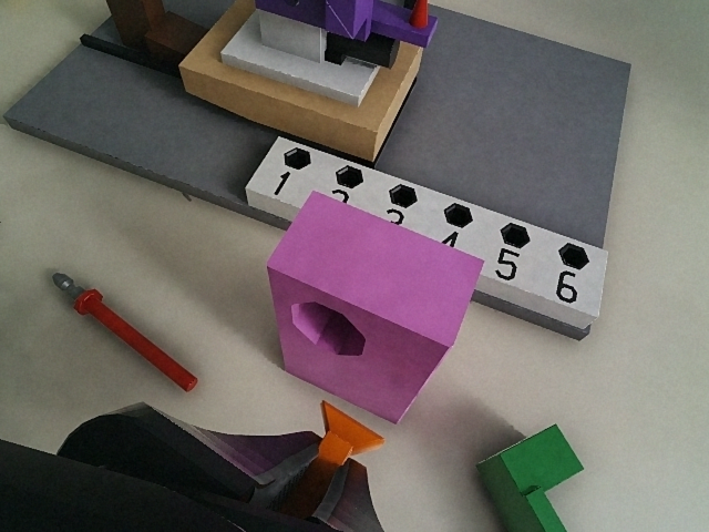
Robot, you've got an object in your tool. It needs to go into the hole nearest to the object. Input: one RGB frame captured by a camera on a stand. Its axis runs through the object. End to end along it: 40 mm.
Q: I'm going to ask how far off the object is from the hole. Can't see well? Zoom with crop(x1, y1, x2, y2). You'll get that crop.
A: crop(230, 202, 560, 532)
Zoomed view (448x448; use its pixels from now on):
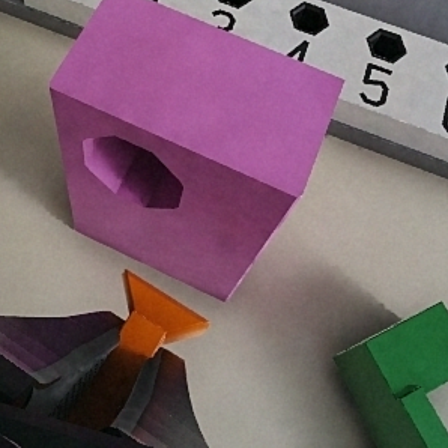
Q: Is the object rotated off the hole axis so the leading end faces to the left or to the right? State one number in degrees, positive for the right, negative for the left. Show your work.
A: Leading end at [166, 299]
20 mm back along its center line: [110, 395]
If it were straight, that would be at [120, 401]
The difference has a component of 11.6 px to the left
At about 5.52 px/mm, that's 11.6 / 5.52 = 2.1 mm
Its back end leans asin(2.1 / 20) = 6° that way, so its leading end points to the right
So: +6
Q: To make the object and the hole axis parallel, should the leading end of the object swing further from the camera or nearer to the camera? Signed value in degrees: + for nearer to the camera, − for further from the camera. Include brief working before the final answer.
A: If it were straight, the object would be seen about 78° from end-on
It's seen about 82° from end-on
Its back end leans 82 - 78 = 4° further from the camera, so its leading end points nearer to the camera
So: -4
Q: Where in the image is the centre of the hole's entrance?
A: [131, 175]
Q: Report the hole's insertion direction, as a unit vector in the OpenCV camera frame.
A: [0.41, -0.78, 0.47]
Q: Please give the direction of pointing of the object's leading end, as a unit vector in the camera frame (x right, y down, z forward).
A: [0.52, -0.76, 0.39]
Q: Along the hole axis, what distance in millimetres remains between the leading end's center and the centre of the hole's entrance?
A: 19.8 mm
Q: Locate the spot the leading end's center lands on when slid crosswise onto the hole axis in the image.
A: [87, 259]
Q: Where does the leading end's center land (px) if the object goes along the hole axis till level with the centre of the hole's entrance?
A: [205, 210]
